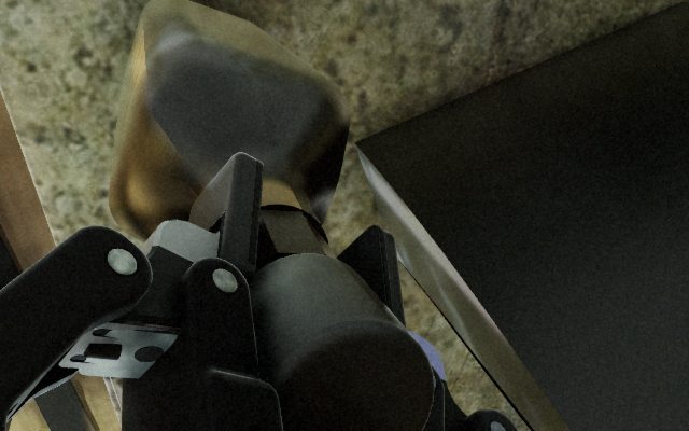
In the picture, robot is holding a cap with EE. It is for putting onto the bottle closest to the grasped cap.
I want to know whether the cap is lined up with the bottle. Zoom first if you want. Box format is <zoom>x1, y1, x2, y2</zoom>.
<zoom>230, 141, 520, 431</zoom>
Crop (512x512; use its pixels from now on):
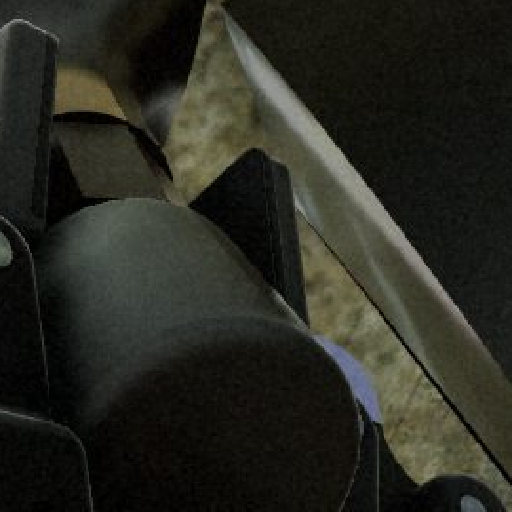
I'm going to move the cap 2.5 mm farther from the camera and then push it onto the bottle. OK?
Not yet. That move goes the wrong way. Tilt the cap's back end 4° left, pivoting on its leading end. Shift the cap 2.5 mm closer to the camera. Then guide it straight on.
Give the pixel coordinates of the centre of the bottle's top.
(113, 292)
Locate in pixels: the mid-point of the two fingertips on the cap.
(114, 134)
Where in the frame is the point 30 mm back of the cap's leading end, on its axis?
(204, 459)
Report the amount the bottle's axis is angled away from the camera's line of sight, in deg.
29°
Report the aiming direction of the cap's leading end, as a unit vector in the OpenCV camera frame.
[-0.32, -0.31, 0.89]
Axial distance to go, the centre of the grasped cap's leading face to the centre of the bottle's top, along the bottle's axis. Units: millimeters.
1.9 mm
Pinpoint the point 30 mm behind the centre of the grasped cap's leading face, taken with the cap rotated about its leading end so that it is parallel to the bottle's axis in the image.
(183, 469)
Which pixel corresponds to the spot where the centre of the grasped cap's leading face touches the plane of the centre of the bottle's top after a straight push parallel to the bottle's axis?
(117, 310)
